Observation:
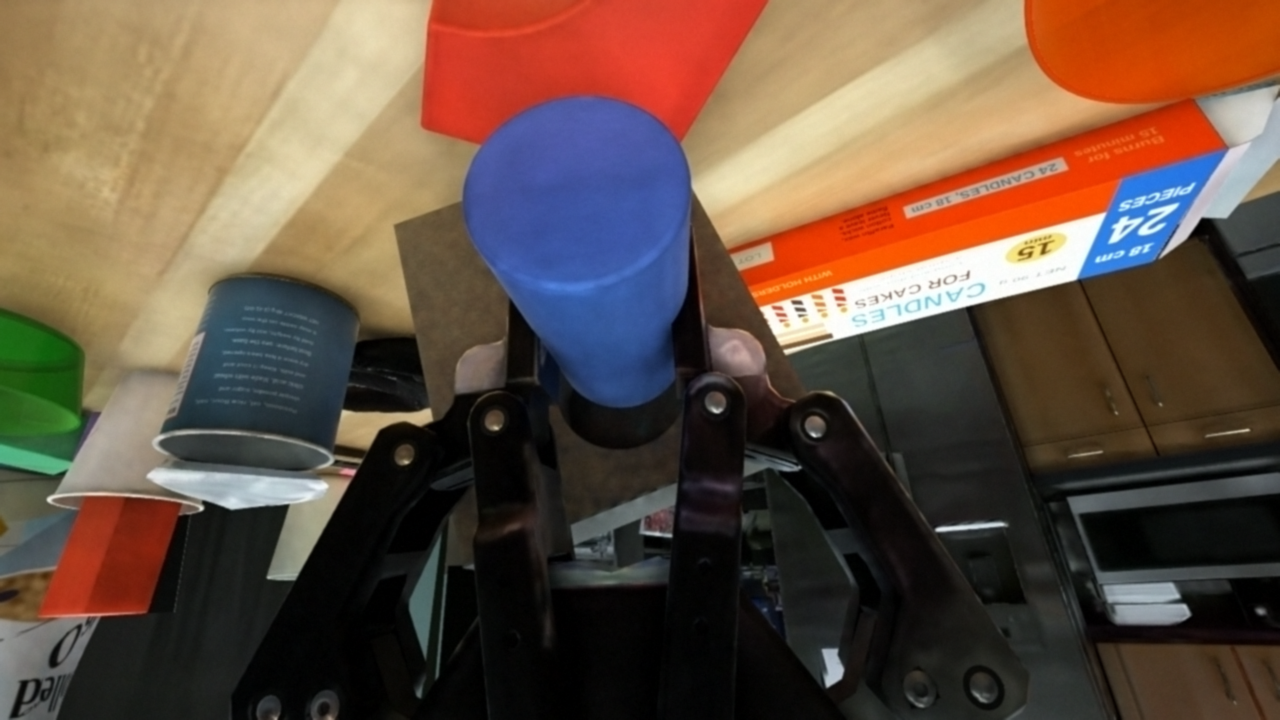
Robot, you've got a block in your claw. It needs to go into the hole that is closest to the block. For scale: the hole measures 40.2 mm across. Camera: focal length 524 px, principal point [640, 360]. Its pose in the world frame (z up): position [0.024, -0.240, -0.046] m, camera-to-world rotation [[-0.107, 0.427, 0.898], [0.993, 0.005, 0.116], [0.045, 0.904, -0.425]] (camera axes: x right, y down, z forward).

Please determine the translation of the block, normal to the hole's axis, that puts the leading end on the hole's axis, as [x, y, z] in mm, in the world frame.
[0.3, -1.5, 9.0]

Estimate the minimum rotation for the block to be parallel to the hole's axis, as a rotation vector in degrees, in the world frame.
[1, -6, 1]

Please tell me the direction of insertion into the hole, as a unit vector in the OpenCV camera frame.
[0.10, 0.42, 0.90]

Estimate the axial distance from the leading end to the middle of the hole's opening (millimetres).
7.6 mm

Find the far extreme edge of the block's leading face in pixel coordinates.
[604, 292]

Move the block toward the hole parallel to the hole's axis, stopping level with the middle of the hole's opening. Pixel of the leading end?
[625, 357]

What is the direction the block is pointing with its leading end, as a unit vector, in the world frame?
[0.98, 0.18, -0.11]

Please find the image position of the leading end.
[622, 346]

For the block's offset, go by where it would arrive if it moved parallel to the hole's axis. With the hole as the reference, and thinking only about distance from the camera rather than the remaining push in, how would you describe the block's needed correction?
Closer to the camera

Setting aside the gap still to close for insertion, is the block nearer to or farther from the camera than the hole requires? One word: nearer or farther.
farther

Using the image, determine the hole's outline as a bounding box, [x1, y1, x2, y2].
[556, 326, 687, 449]

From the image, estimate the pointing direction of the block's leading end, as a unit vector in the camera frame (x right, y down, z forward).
[0.07, 0.32, 0.95]

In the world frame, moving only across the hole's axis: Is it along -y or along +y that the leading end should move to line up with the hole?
-y

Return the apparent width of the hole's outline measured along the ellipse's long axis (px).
132 px

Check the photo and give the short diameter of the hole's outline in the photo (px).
121 px

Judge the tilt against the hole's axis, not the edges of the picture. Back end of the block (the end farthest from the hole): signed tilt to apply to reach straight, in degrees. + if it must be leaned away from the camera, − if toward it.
6.5°

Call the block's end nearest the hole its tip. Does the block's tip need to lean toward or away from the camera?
It needs to lean toward the camera.

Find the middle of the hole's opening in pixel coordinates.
[621, 384]
